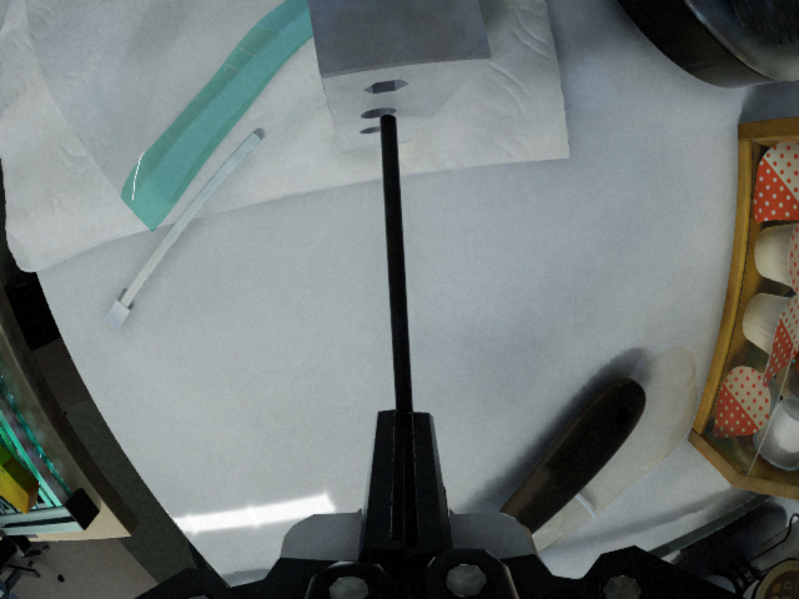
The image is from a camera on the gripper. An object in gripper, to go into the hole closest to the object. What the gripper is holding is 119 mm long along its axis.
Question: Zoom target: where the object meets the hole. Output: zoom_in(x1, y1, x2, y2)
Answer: zoom_in(300, 70, 470, 240)
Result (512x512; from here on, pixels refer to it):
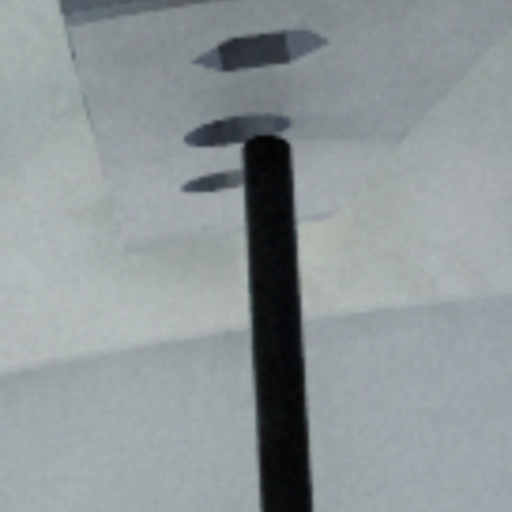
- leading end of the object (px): [267, 149]
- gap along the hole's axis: 2 mm
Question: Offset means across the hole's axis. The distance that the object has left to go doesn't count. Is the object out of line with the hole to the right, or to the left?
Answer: right
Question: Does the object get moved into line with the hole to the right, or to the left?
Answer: left
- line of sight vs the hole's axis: 78°
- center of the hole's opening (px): [238, 130]
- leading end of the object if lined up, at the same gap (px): [242, 152]
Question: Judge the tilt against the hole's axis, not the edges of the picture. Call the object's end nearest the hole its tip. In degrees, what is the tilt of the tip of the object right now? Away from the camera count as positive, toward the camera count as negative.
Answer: +14°
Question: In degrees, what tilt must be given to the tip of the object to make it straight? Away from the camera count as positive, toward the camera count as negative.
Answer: -14°
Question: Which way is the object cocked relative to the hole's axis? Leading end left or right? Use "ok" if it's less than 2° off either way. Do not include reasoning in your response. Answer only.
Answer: right
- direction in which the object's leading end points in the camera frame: [-0.06, -1.00, -0.02]
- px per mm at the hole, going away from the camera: 2.8
